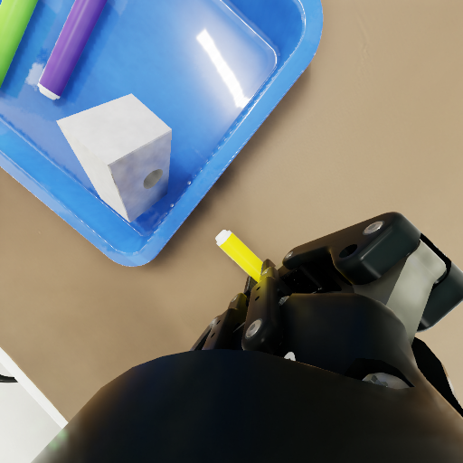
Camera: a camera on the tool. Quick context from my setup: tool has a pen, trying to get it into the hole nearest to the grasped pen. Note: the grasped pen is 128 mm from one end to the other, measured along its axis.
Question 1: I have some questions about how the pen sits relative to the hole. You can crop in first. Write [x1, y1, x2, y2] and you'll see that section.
[100, 110, 310, 320]
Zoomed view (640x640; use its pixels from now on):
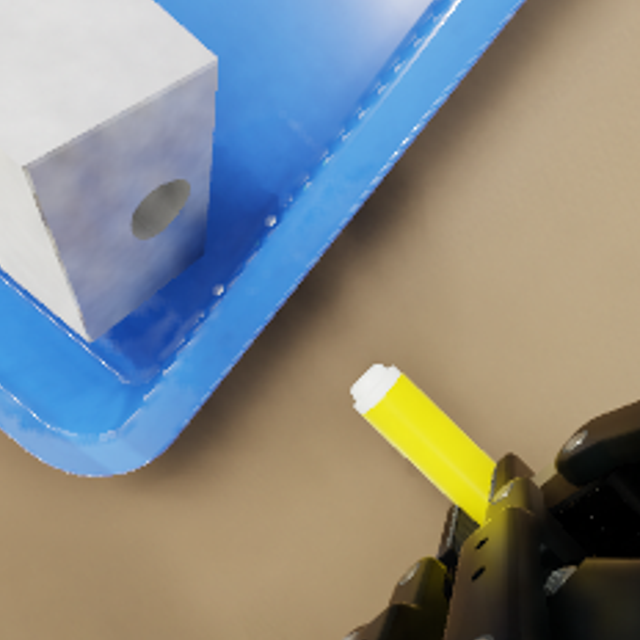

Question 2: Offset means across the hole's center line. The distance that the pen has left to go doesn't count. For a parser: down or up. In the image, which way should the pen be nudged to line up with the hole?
down

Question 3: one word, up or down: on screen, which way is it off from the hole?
up

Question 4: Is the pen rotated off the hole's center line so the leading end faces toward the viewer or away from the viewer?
Toward

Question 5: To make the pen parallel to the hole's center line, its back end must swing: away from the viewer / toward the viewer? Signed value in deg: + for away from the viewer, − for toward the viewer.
-3

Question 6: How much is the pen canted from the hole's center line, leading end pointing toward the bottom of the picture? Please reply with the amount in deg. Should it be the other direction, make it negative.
-3

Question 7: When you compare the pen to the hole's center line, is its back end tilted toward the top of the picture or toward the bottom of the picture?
Down
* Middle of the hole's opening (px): (160, 209)
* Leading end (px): (362, 376)
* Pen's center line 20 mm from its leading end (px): (416, 428)
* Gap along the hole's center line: 67 mm
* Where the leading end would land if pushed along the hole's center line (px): (164, 204)
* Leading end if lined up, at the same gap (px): (358, 381)
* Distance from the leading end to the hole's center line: 2 mm
